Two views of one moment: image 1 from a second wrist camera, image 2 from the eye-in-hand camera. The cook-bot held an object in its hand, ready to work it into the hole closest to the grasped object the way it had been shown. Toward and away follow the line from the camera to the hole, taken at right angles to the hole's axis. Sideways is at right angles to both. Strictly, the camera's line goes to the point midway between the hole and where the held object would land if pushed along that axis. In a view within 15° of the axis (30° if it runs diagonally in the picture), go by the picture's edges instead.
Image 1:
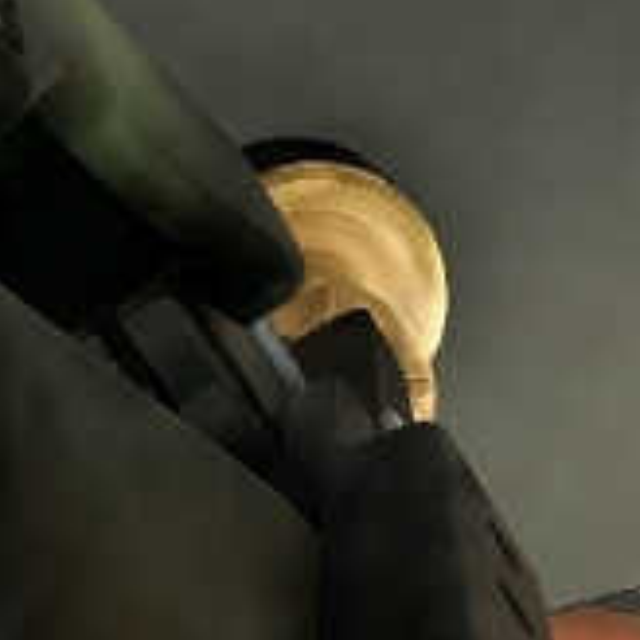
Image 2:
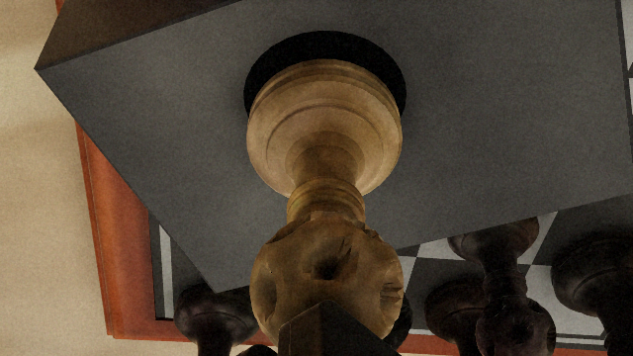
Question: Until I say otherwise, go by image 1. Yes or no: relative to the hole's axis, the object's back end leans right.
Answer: No
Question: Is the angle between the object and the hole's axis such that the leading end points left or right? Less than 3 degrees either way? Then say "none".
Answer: Right
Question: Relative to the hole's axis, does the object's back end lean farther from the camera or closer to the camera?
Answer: Closer
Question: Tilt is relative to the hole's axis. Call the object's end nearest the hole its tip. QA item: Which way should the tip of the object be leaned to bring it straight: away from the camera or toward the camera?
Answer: The tip should be leaned 6° toward the camera.
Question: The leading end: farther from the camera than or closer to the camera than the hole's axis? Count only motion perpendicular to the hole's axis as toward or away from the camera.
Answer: Farther
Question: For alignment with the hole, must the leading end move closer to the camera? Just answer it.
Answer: Yes
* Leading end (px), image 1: (315, 286)
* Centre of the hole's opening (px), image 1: (287, 272)
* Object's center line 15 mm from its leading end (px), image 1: (316, 318)
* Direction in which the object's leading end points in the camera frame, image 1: [-0.05, -0.06, 1.00]
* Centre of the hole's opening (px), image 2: (324, 99)
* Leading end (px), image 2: (324, 124)
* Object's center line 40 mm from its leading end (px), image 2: (329, 272)
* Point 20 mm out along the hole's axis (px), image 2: (326, 173)
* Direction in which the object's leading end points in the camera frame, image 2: [-0.01, -0.59, 0.80]
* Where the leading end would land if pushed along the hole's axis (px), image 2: (323, 110)
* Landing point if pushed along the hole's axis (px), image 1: (310, 277)
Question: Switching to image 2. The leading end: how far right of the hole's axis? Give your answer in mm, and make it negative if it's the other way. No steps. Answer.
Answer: -0.2
